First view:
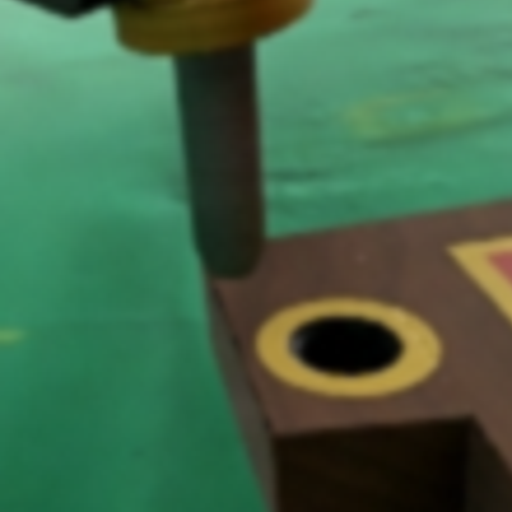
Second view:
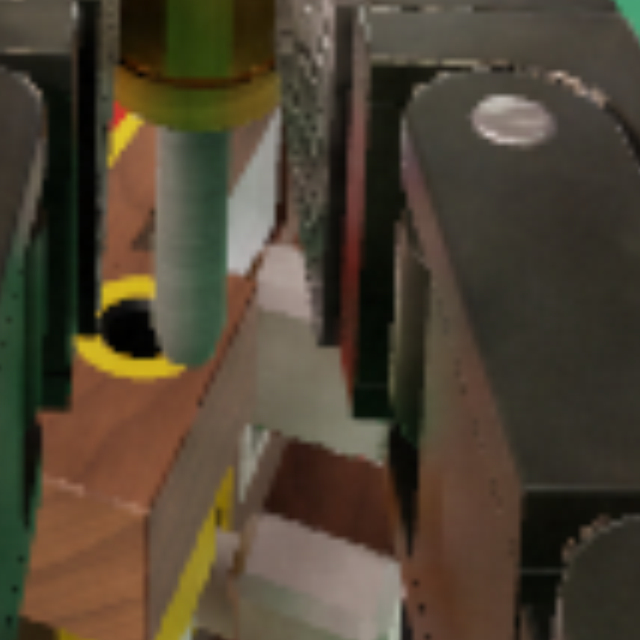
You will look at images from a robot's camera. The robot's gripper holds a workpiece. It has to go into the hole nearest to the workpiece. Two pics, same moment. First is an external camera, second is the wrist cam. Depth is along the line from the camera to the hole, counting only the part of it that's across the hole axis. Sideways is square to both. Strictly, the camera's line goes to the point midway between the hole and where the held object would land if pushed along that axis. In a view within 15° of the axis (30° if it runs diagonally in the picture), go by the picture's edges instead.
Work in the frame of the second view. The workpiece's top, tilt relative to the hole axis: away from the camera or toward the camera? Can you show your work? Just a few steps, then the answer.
If it were straight, the workpiece would be seen about 51° from end-on
It's seen about 53° from end-on
Its top leans 53 - 51 = 2° away from the camera, so its lower end points toward the camera
Final answer: Away
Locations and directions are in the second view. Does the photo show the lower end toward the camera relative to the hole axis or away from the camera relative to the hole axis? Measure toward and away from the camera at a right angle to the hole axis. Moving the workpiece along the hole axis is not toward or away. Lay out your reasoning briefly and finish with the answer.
The second view: lower end at (187, 354), hole at (142, 325)
The first view: lower end at (231, 269), hole at (343, 344)
Let g be the gap along the axis, d the offset away from the second view's camera, and s the offset to the right in the second view
s ≈ 4.0 mm
In the second view it looks -2.0 mm out along the axis: 0.78 g + 0.62 d - 0.01 s = -2.0
In the first view it looks 6.7 mm out along the axis: 0.78 g - 0.5 d - 0.36 s = 6.7
Solving: g = 4.7 mm, d = -9.0 mm
Final answer: Toward
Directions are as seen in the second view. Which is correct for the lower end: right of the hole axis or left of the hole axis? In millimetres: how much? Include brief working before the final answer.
Lower end at (187, 354), hole at (142, 325)
Gap along the axis ≈ 4.6 mm
Pushed straight in, it lands at (186, 401)
Its miss has a component of 46.0 px right
Scale that way ≈ 11.51 px/mm
Offset = 46.0 / 11.51 = 4.0 mm
Final answer: Right, 4.0 mm
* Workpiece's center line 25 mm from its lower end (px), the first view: (209, 8)
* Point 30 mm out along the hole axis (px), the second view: (147, 18)
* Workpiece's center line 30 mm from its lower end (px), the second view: (197, 17)
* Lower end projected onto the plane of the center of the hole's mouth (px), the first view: (236, 308)
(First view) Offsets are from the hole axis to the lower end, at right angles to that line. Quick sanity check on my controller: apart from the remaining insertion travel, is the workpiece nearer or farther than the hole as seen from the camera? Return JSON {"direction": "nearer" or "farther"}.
{"direction": "farther"}
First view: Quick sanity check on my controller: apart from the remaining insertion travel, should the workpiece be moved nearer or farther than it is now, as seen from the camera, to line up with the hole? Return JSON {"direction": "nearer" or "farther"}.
{"direction": "nearer"}
